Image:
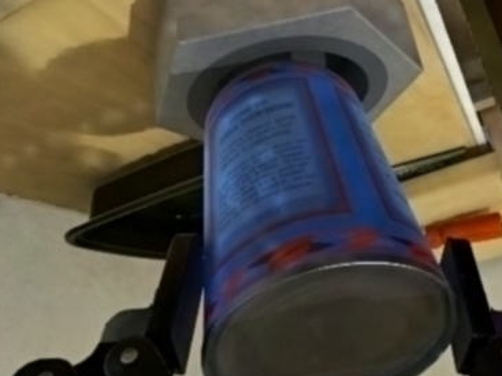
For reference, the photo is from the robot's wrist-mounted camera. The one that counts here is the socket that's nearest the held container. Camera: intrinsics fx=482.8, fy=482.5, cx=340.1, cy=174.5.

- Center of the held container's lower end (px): (286, 133)
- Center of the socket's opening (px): (290, 100)
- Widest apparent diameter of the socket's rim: 162 px
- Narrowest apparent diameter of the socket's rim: 83 px
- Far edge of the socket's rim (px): (296, 135)
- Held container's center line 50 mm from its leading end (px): (303, 204)
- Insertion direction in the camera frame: [-0.19, -0.92, 0.35]
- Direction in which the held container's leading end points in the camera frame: [-0.21, -0.62, 0.76]
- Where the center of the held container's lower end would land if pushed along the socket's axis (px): (279, 93)
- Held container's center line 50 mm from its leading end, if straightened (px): (304, 236)
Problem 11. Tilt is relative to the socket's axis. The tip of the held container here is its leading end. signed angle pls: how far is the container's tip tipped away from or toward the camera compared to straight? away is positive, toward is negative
+29°
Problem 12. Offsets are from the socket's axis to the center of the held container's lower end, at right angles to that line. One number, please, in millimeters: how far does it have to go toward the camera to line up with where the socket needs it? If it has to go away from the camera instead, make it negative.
-7 mm
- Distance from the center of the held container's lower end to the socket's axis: 9 mm
